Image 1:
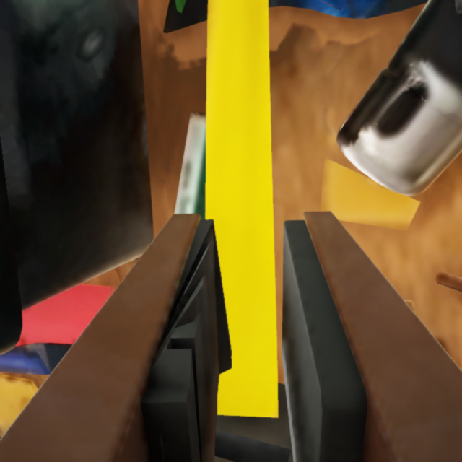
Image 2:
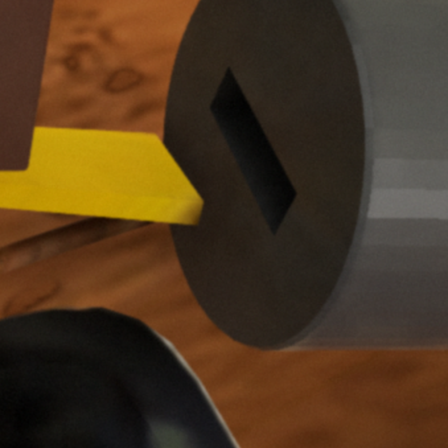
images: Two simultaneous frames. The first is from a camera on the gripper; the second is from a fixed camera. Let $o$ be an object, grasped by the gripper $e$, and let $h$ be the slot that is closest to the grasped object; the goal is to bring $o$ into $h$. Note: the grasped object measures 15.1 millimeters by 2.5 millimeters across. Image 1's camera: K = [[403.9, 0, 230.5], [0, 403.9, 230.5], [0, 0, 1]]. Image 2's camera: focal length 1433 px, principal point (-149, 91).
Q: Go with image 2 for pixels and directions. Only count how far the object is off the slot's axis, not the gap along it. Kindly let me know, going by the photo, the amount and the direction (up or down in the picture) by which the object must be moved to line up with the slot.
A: Up, 3.1 mm

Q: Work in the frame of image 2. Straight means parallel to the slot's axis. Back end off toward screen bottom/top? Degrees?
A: Toward screen top, 2°

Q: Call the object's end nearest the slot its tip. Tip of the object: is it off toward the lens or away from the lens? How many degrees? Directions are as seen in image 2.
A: Toward the lens, 4°

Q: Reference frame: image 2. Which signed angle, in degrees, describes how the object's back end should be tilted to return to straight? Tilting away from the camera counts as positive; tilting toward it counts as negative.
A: -4°

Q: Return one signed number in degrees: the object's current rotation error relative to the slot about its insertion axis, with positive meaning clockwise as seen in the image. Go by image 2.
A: -18

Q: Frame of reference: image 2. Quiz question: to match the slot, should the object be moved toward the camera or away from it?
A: Toward it

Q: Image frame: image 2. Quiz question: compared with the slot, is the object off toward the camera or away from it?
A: Away from it

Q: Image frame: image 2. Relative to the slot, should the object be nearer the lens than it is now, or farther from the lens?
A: Nearer
